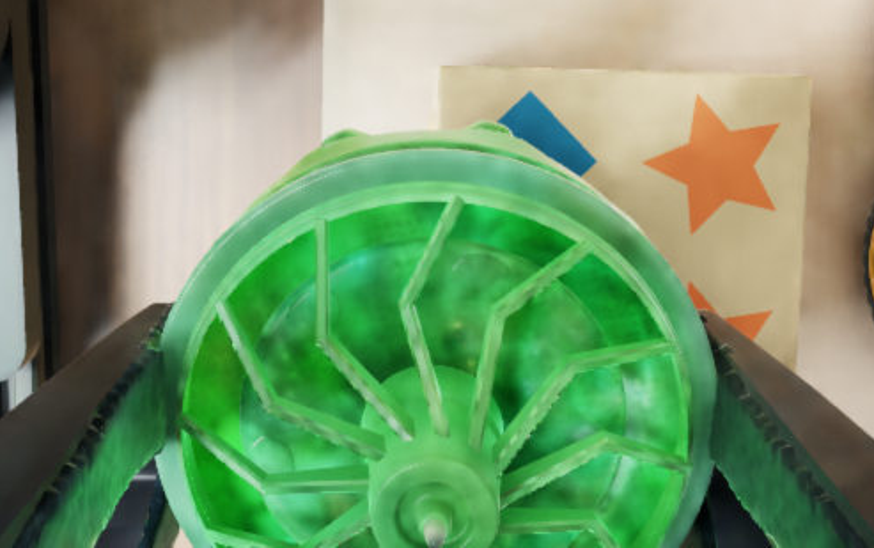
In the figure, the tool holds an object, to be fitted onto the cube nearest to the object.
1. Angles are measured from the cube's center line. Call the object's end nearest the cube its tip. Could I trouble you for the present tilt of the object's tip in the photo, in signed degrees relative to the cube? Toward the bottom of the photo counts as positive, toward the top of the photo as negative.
-8.3°
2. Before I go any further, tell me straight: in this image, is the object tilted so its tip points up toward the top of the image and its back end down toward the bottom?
Yes
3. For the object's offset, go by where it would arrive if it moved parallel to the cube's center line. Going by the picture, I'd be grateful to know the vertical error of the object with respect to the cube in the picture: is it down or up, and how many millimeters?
Down, 4.1 mm
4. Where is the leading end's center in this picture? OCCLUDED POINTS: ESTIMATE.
(428, 328)
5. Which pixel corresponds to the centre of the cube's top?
(618, 255)
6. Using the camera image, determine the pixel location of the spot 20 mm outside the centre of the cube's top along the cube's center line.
(656, 291)
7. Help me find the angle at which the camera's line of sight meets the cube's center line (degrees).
16.5°
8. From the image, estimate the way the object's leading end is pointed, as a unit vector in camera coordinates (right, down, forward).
[0.04, -0.21, 0.98]
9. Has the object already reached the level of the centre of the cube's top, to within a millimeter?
no
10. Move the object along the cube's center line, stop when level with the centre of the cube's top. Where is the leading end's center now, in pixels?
(426, 284)
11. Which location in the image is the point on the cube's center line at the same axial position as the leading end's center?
(659, 294)
